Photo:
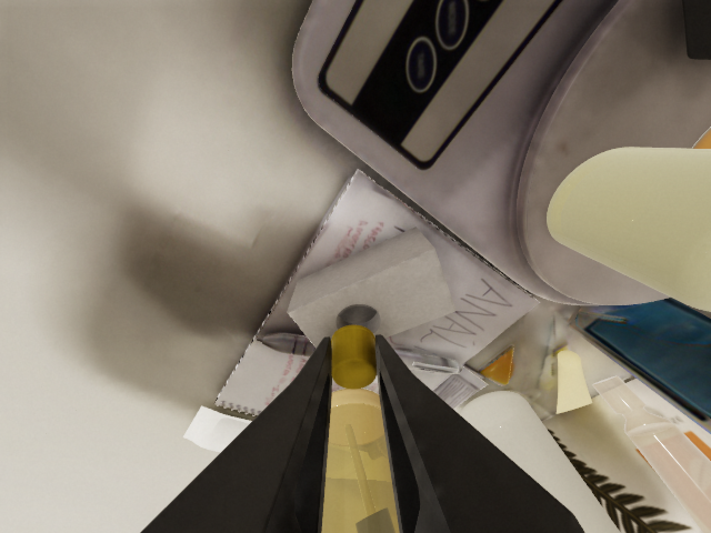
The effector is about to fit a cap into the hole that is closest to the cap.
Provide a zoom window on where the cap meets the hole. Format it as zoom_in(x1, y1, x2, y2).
zoom_in(290, 250, 410, 370)
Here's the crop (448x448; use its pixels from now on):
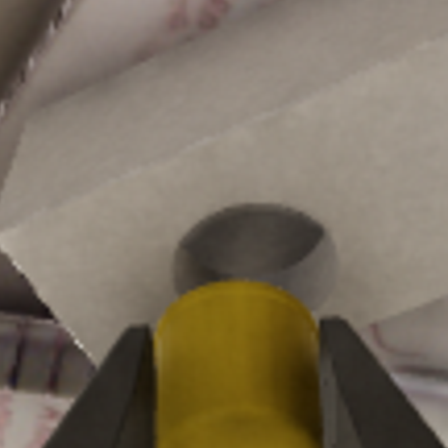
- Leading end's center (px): (236, 342)
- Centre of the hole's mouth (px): (255, 270)
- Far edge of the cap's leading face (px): (241, 401)
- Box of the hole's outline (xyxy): [171, 202, 339, 332]
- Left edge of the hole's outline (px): (171, 276)
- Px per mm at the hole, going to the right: 7.3
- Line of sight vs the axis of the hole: 42°
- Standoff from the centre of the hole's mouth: 8.3 mm
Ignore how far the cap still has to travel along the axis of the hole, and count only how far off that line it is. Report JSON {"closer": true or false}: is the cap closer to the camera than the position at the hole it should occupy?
{"closer": false}
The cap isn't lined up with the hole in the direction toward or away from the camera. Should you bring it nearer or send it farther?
Nearer
